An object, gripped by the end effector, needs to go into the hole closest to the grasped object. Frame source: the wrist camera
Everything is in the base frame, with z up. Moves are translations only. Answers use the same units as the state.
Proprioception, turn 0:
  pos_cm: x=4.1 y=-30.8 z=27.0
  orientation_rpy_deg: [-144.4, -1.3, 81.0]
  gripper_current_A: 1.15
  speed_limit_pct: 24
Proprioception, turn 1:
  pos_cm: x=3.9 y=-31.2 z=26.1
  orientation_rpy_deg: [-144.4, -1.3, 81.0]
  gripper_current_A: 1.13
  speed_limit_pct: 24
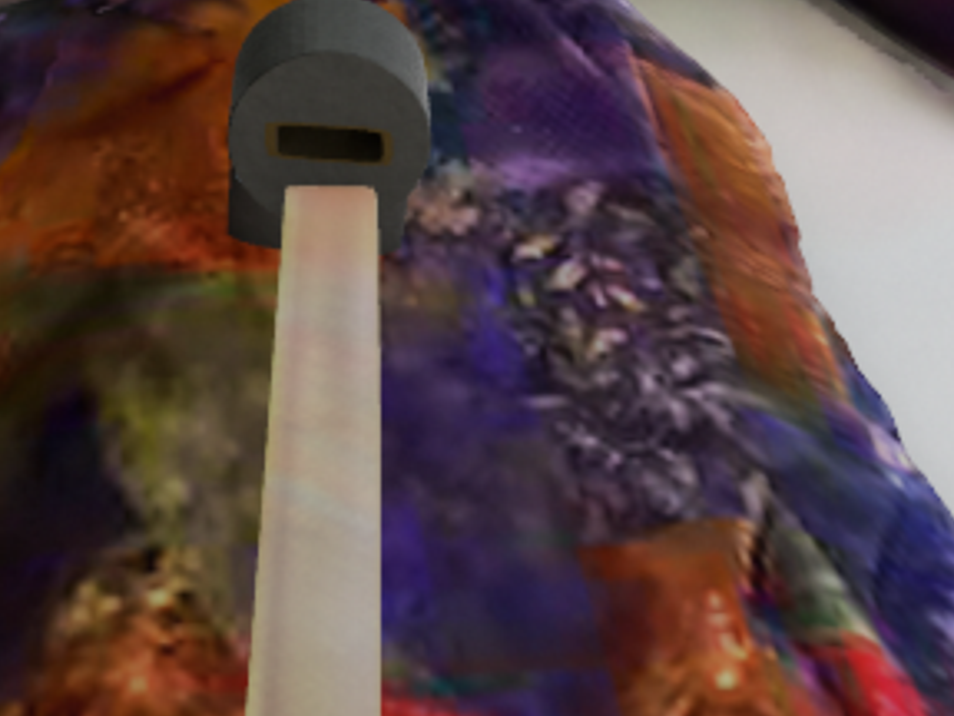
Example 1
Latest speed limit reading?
24%
